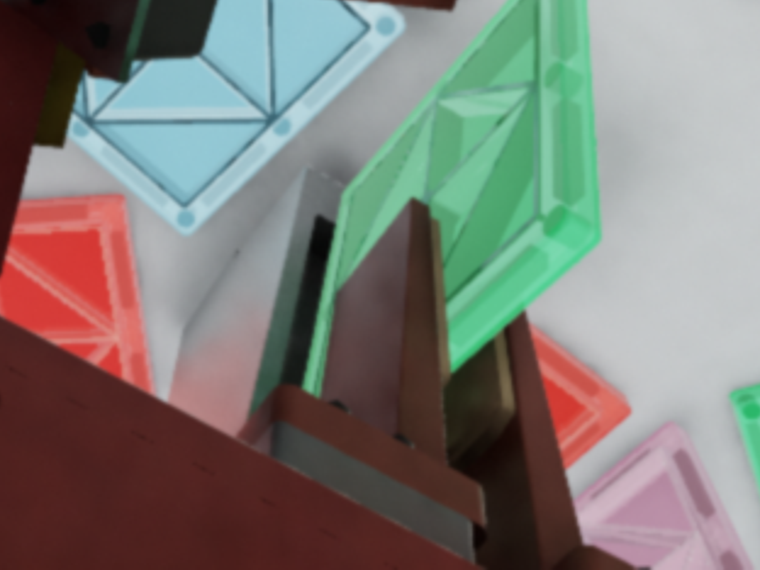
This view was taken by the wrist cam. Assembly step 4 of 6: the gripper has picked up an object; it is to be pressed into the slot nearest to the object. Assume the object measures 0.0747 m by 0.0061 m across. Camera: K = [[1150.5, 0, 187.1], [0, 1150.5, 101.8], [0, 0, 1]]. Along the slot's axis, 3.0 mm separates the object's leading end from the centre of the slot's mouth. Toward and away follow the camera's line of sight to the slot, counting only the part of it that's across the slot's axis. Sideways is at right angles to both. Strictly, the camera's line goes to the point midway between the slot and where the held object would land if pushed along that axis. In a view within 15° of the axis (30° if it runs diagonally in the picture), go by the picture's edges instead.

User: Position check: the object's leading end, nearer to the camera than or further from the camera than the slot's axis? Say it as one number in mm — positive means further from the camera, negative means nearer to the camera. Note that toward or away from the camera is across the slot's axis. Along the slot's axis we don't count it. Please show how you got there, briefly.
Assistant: Leading end at [329, 325], slot at [308, 346]
Gap along the axis ≈ 3.0 mm
Pushed straight in, it lands at [321, 334]
Its miss has a component of 17.5 px further from the camera
Scale that way ≈ 3.34 px/mm
Offset = 17.5 / 3.34 = 5.2 mm
Answer: 5.2
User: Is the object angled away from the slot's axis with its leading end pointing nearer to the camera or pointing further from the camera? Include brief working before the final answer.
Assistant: If it were straight, the object would be seen about 51° from end-on
It's seen about 47° from end-on
Its back end leans 51 - 47 = 4° nearer to the camera, so its leading end points further from the camera
Answer: Further
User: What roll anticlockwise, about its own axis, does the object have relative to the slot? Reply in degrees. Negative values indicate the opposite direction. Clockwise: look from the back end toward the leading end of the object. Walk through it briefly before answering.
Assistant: Across its leading end, its midline runs from [315, 318] to [342, 332]
Matched to the slot, that would run from [315, 317] to [342, 332]
So it's rolled about 1° anticlockwise
Answer: 1
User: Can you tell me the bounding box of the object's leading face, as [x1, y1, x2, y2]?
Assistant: [283, 194, 364, 493]
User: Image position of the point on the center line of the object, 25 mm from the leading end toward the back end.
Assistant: [400, 251]
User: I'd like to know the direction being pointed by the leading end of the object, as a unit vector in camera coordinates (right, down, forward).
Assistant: [-0.43, 0.65, 0.62]
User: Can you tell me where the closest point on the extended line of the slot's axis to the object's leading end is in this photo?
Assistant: [316, 337]
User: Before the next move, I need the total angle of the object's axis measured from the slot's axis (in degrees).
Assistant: 4
